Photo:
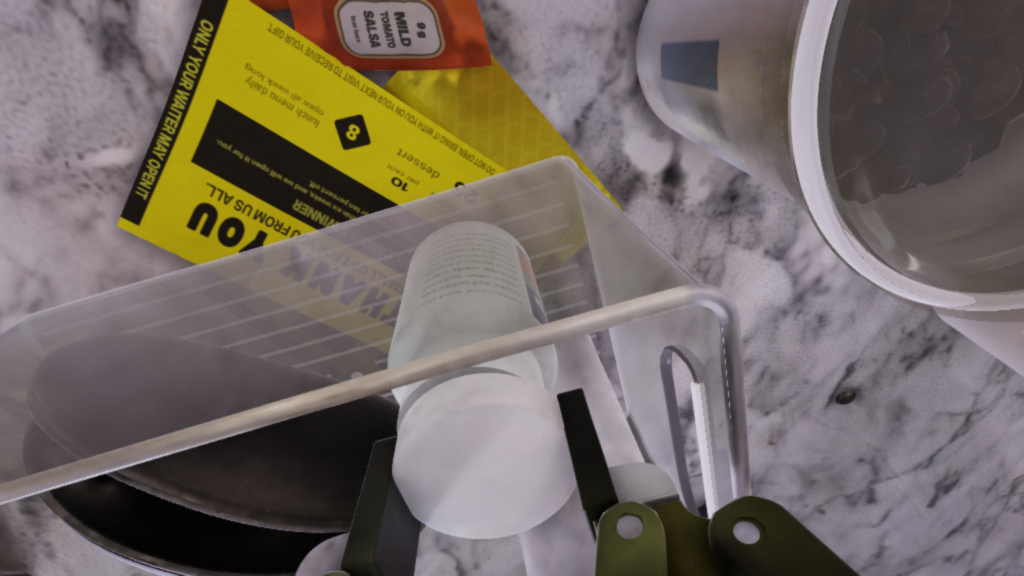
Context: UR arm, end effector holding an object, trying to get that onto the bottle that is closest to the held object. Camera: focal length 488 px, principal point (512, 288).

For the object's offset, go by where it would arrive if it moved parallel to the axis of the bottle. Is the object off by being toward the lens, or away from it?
Away from the lens, 4 mm.

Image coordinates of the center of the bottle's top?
(475, 430)

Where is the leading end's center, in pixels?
(486, 444)

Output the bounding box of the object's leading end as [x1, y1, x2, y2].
[397, 372, 572, 506]

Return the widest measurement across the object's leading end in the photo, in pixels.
175 px

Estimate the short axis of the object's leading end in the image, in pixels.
133 px

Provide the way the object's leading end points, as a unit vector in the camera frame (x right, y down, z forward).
[-0.08, -0.43, 0.90]

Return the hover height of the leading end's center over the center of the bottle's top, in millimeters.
1 mm

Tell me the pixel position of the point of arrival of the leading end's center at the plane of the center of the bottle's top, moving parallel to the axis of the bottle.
(486, 442)

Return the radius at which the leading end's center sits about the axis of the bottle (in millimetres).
5 mm
